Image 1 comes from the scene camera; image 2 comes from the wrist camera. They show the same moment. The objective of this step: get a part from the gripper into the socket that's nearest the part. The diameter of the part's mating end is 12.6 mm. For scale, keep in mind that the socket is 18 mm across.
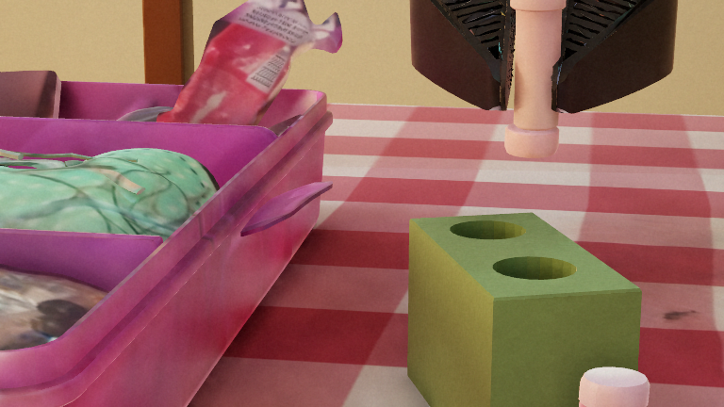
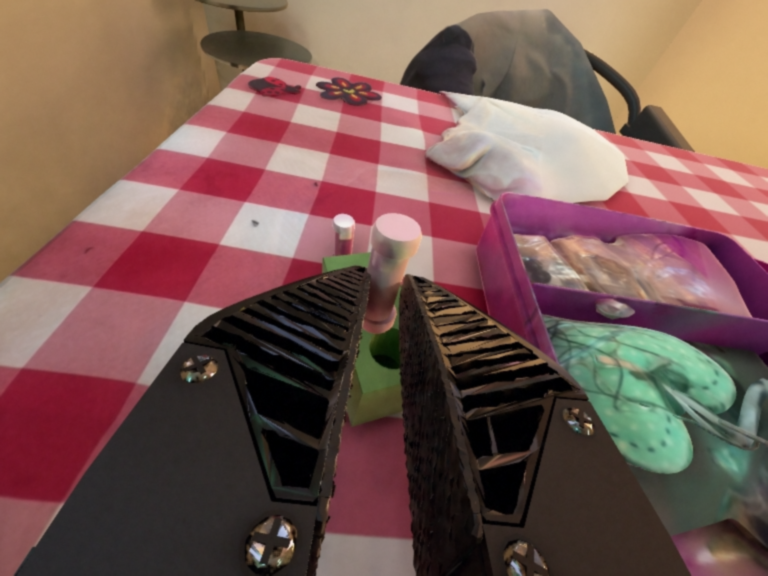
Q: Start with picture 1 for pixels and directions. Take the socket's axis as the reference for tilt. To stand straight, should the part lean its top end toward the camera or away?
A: away

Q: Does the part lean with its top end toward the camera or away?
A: toward

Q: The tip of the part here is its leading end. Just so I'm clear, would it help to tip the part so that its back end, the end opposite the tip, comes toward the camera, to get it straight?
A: No

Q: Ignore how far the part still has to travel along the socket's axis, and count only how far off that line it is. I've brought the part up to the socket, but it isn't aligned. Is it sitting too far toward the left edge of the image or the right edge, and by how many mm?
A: The right edge, 9.6 mm

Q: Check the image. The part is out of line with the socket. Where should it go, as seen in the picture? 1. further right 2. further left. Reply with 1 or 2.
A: 2

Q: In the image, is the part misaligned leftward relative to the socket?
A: No
